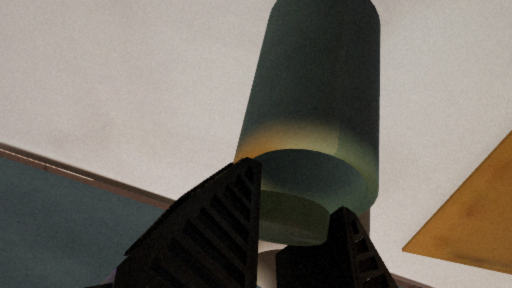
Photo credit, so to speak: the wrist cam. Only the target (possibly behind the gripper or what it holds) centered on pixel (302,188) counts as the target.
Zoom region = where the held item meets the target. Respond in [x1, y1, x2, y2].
[140, 8, 420, 288]
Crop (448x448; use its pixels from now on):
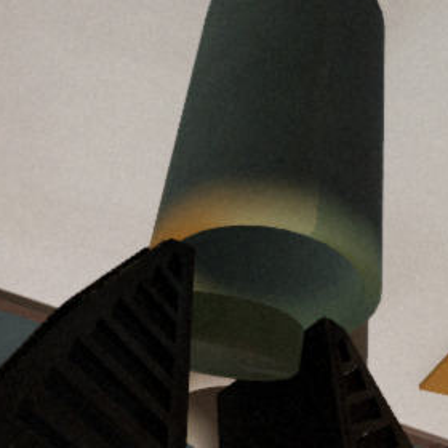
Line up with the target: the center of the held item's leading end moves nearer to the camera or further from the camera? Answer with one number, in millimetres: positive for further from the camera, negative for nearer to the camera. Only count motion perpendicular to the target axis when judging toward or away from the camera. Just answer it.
1.5
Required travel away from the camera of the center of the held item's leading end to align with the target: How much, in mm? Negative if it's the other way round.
1.5
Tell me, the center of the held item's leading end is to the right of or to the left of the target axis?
left
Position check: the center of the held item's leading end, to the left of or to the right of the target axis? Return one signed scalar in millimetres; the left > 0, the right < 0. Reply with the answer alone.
5.7
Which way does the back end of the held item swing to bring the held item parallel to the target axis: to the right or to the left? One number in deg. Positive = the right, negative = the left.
0
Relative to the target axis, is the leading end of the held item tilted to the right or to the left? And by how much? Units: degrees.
0 degrees
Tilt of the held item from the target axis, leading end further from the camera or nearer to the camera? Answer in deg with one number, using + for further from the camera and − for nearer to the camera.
-16
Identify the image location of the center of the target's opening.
[260, 288]
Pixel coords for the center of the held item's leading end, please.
[219, 316]
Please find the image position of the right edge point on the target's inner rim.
[363, 304]
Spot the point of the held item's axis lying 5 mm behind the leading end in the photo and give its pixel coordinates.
[214, 348]
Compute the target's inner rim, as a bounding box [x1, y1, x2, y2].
[161, 224, 365, 341]
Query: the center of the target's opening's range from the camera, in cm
12.2 cm
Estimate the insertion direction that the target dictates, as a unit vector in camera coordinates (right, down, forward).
[0.17, -0.78, 0.61]
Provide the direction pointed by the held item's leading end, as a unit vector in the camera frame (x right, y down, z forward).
[0.17, -0.92, 0.36]
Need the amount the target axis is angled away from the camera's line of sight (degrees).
57 degrees
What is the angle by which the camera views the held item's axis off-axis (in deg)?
76 degrees
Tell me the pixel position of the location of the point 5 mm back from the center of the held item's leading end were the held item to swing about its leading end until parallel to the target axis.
[214, 345]
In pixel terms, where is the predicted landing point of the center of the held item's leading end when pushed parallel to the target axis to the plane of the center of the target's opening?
[225, 278]
